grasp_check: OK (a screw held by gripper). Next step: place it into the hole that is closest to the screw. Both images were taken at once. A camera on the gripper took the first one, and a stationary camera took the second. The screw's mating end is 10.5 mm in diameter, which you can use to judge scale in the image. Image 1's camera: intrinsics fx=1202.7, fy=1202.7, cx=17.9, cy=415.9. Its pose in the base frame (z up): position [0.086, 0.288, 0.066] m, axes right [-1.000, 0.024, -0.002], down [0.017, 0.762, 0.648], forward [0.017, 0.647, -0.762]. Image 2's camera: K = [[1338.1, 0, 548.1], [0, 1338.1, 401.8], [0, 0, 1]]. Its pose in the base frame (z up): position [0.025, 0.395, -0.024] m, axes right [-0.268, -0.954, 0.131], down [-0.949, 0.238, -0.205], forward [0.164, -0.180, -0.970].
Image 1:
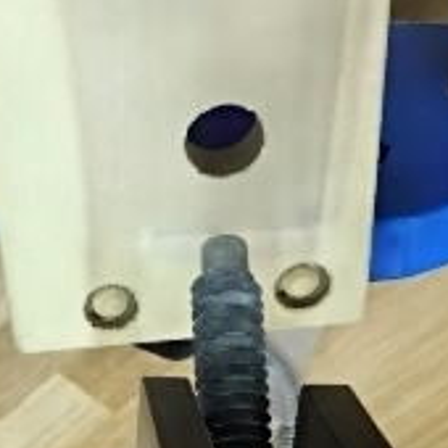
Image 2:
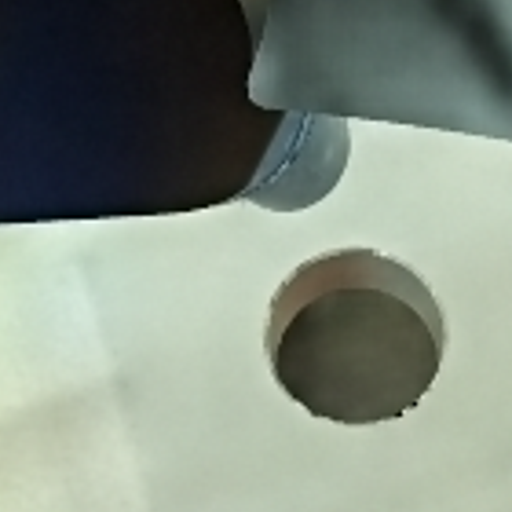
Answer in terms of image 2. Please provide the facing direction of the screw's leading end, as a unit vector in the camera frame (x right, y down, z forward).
[0.29, 0.12, 0.95]
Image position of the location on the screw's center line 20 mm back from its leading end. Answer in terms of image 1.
x=229, y=356
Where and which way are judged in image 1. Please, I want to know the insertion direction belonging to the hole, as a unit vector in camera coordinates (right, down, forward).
[0.00, -0.65, 0.76]
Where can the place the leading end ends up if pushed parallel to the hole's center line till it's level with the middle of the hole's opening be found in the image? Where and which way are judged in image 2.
x=315, y=297
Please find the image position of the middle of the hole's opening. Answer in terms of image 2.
x=356, y=335
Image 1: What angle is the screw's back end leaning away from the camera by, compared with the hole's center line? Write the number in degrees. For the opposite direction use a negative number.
+23
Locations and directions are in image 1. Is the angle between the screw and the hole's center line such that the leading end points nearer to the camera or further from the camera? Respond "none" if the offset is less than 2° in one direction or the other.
Nearer
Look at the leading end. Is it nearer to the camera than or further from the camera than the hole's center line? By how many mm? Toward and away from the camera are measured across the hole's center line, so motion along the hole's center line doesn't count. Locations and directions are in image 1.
Further, 1.2 mm
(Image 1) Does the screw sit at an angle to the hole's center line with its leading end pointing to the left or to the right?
Right
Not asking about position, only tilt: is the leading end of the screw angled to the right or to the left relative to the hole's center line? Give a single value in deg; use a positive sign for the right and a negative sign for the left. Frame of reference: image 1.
+9
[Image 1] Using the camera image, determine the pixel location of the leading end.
x=223, y=245
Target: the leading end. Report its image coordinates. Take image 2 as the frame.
x=295, y=152
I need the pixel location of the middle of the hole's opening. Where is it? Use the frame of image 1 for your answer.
x=224, y=142
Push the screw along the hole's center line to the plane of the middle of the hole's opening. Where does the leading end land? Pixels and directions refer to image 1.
x=202, y=154
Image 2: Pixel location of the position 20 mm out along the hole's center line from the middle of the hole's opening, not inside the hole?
x=354, y=258
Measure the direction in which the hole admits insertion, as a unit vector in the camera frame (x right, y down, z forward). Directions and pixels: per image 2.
[-0.13, 0.20, 0.97]
